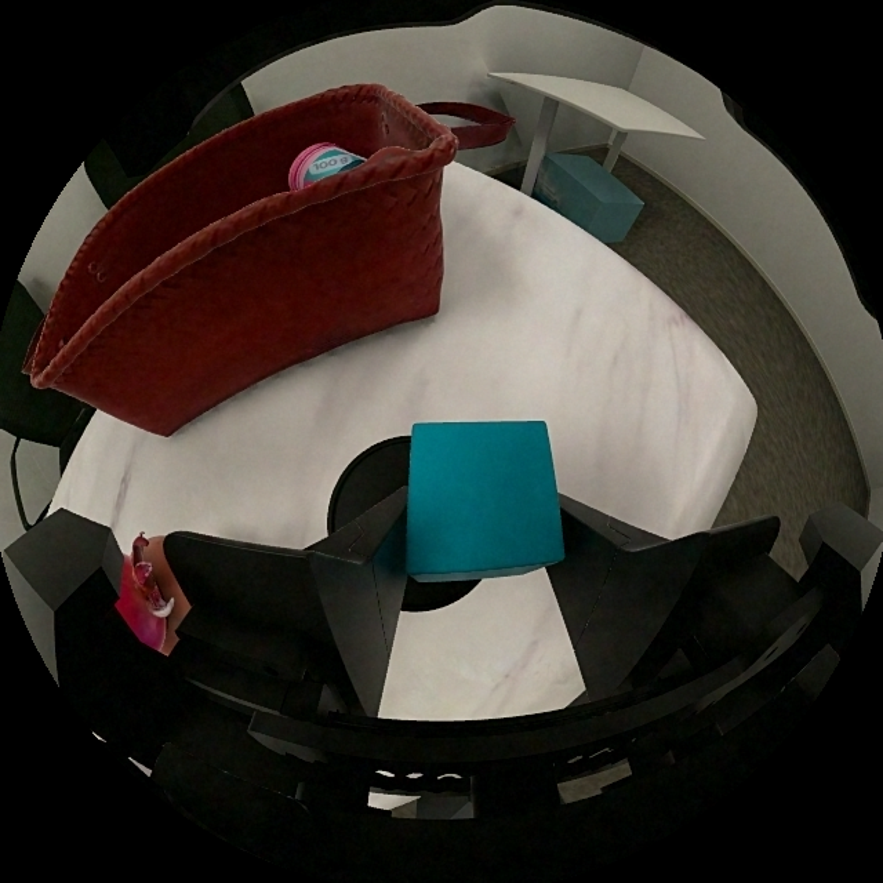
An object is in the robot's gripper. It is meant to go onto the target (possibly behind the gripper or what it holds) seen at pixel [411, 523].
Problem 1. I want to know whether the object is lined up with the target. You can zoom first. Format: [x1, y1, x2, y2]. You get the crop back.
[220, 330, 650, 760]
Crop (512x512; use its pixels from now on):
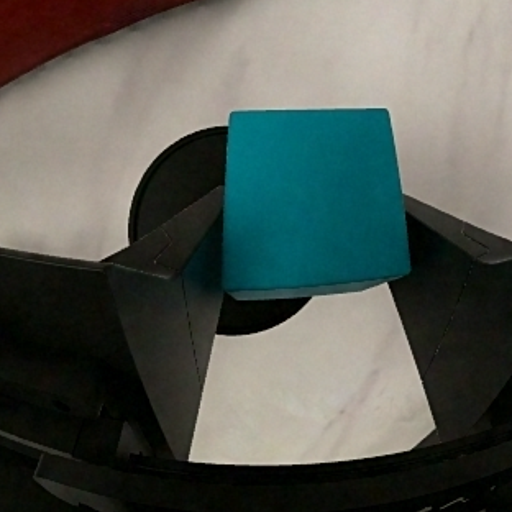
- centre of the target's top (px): (228, 229)
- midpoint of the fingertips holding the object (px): (296, 203)
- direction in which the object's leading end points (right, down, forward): [-0.03, 0.48, 0.87]
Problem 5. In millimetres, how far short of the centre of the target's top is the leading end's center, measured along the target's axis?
Hard to tell when looking along the axis: roughly 27 to 43 mm. A look from the side would help.
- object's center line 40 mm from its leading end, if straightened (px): (320, 238)
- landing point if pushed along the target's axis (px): (290, 229)
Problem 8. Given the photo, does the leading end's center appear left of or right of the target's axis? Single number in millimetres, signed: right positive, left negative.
+25
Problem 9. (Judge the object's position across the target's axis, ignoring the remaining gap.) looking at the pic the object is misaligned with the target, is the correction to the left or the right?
to the left
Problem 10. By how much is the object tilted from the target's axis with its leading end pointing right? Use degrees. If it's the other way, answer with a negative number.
-1
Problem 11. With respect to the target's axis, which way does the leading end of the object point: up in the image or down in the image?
down
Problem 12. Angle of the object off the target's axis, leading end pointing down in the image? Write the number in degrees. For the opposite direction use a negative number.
+16
